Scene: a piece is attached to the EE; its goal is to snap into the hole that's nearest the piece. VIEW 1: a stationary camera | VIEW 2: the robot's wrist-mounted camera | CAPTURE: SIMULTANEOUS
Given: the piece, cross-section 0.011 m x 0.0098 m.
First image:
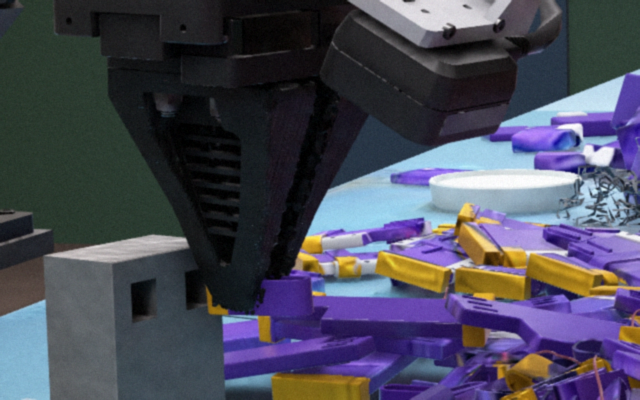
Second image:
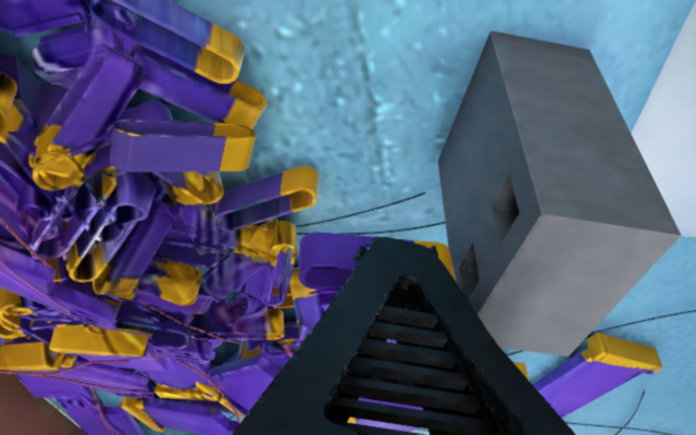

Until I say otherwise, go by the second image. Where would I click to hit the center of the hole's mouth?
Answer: (468, 273)
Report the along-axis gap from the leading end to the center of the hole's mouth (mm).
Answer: 3.4 mm
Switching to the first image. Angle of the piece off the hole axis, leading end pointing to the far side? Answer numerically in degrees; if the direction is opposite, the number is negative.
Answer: 1
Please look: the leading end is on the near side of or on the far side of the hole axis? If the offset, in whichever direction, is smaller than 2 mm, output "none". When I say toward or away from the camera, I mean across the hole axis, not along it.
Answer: far side
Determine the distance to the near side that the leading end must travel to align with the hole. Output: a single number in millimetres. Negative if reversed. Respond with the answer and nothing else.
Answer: 2.7
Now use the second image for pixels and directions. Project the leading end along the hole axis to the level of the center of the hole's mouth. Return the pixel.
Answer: (464, 273)
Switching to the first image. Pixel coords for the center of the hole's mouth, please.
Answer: (197, 288)
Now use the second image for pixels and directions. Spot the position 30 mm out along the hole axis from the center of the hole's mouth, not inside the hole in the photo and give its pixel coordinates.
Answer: (353, 257)
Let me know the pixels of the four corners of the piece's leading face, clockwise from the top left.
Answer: (453, 247), (460, 280), (451, 296), (444, 263)
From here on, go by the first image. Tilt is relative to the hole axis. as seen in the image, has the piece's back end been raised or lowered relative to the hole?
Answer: it's been raised.
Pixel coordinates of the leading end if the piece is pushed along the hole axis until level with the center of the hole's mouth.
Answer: (202, 293)
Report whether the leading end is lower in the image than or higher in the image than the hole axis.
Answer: lower
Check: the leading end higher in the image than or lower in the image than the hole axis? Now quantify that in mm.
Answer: lower, 1.3 mm
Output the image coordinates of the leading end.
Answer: (210, 294)
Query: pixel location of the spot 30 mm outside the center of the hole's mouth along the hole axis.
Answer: (270, 297)
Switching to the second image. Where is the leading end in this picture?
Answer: (452, 271)
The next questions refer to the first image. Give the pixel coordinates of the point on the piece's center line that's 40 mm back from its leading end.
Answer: (308, 296)
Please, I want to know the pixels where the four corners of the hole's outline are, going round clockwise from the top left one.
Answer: (184, 271), (208, 266), (210, 304), (186, 310)
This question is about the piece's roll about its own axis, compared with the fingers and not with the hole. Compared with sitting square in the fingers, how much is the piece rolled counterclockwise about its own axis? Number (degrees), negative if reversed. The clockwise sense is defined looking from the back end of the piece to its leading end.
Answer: 0
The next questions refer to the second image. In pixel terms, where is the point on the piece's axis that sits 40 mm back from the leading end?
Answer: (299, 258)
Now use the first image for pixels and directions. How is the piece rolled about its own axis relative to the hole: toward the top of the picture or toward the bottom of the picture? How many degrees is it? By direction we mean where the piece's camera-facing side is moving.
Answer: down, 1°
